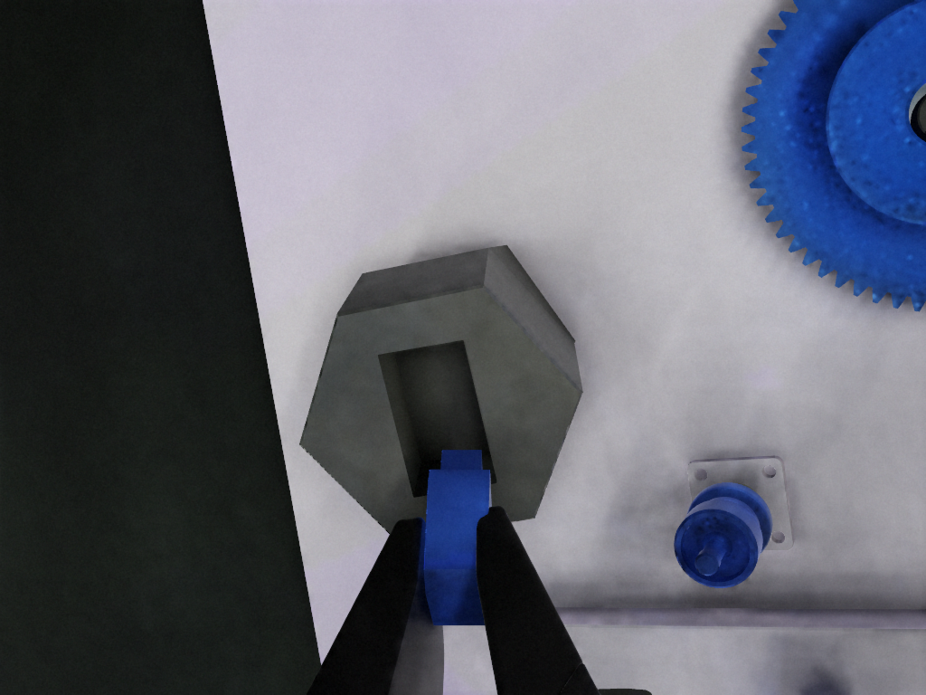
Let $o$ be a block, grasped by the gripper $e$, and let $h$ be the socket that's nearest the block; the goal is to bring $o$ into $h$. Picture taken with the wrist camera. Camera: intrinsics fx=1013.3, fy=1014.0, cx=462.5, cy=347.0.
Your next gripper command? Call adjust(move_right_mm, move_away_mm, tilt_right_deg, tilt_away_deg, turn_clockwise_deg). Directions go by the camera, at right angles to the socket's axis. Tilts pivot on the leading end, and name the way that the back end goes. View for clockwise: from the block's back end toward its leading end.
adjust(-6.4, -9.6, -2, -6, -10)
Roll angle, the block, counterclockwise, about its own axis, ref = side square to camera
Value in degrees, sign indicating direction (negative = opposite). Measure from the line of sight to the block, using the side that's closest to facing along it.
6
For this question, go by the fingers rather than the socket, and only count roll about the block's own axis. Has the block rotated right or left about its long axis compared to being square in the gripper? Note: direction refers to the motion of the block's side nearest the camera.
right
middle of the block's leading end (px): x=464, y=498
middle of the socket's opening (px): x=438, y=420
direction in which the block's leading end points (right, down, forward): [0.04, -0.40, 0.92]
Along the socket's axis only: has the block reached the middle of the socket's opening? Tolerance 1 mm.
no
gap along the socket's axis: 8.8 mm
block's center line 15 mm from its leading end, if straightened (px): x=459, y=542
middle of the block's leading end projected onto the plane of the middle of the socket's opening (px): x=467, y=476
